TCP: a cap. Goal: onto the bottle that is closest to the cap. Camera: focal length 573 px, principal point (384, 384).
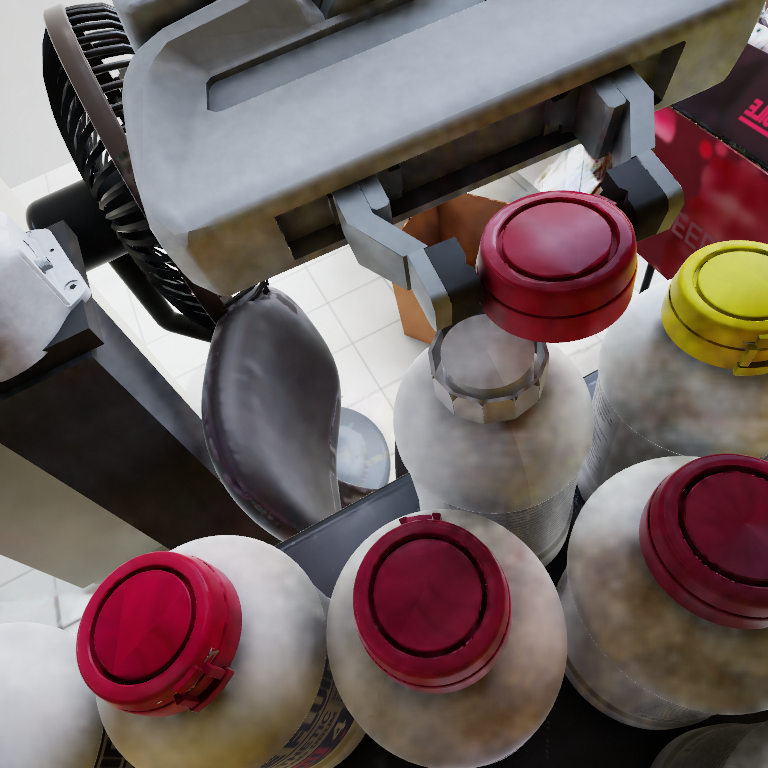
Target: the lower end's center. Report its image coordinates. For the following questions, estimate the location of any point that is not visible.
(554, 281)
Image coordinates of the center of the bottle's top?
(486, 349)
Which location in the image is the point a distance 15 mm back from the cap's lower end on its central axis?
(558, 243)
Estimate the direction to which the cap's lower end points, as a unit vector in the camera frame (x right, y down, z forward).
[0.19, 0.54, 0.82]
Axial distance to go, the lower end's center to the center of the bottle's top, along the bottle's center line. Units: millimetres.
26 mm
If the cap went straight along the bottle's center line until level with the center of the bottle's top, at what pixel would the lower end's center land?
(549, 336)
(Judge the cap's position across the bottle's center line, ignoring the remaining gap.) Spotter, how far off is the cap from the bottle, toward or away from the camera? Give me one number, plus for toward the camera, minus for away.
-6 mm
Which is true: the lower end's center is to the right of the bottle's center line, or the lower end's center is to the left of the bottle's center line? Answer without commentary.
Right
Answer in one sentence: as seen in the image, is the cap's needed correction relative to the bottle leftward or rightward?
Its needed correction is leftward.
